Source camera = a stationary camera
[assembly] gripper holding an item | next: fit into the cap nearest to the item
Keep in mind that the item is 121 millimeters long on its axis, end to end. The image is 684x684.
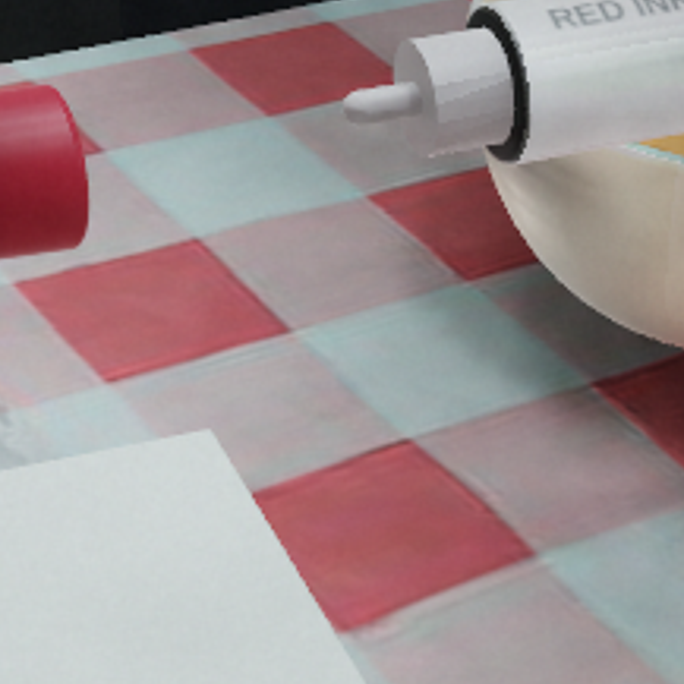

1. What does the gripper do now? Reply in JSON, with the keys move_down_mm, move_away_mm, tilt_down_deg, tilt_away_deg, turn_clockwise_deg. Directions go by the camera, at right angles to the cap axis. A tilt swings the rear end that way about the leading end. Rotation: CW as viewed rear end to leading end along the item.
{"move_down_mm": 1.3, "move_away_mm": 3.4, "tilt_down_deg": 1, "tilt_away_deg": 5, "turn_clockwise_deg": 0}
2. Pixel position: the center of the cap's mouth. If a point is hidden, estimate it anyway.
(65, 166)
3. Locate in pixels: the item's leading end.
(342, 111)
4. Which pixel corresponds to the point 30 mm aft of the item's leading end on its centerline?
(645, 60)
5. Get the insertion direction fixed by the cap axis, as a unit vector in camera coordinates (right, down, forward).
[-0.88, 0.19, -0.43]
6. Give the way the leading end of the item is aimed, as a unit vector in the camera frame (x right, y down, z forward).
[-0.91, 0.21, -0.35]
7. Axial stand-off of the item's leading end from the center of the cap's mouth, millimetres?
24 mm
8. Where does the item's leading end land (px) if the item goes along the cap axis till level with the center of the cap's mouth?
(73, 149)
